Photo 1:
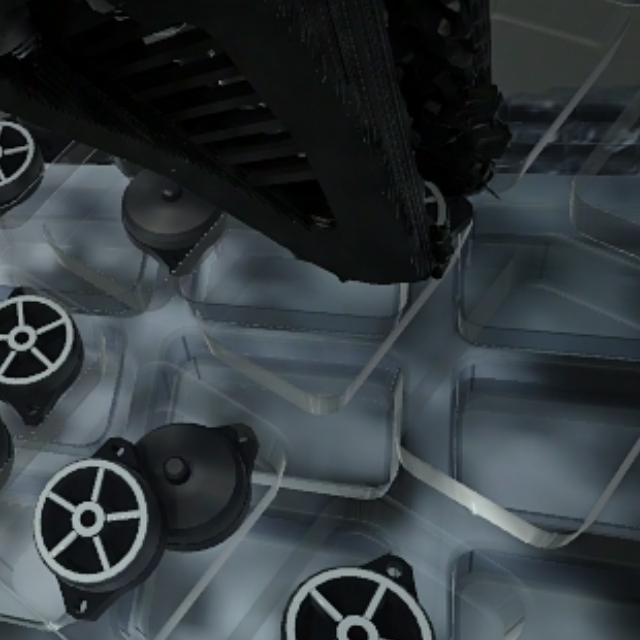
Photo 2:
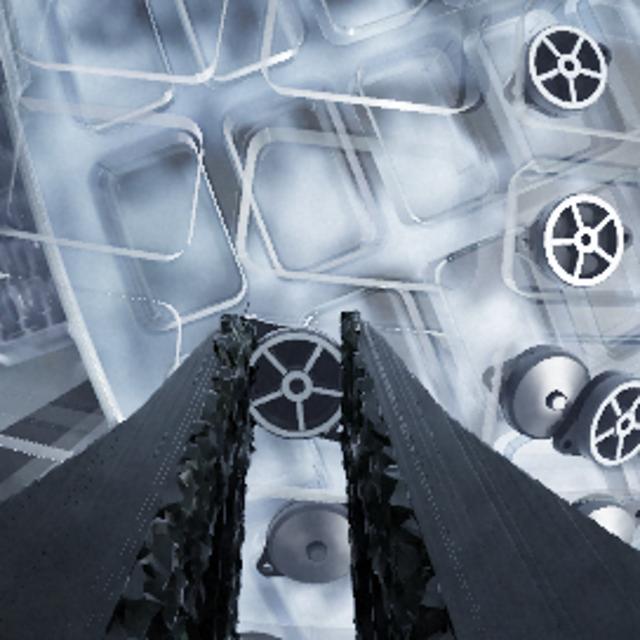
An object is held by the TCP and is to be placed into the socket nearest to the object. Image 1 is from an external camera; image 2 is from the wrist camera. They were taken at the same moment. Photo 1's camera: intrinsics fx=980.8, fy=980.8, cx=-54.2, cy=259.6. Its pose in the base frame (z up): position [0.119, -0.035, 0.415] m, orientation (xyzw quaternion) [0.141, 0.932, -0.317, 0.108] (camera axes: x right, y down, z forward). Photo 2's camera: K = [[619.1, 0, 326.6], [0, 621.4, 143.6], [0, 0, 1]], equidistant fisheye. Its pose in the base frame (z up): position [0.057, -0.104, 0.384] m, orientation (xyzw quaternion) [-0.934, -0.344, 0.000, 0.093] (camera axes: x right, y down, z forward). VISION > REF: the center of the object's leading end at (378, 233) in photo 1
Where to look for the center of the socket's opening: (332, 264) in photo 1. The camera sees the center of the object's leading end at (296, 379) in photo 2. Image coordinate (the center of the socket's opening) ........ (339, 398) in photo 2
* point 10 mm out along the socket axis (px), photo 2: (345, 412)
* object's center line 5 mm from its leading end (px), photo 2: (296, 384)

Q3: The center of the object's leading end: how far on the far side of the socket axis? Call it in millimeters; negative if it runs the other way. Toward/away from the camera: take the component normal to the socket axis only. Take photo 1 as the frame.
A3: 5.4
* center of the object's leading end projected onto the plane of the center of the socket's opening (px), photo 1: (377, 237)
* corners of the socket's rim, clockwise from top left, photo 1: (331, 142), (488, 207), (333, 408), (181, 319)

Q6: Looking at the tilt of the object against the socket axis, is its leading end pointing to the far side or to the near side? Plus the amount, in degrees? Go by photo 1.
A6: 0°
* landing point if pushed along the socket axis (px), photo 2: (296, 378)

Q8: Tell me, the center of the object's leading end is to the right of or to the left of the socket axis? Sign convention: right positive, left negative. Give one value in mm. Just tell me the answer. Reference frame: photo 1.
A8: 6.3

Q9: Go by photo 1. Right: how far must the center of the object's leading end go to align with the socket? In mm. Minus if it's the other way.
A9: -6.3
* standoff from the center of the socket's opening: 1.2 mm
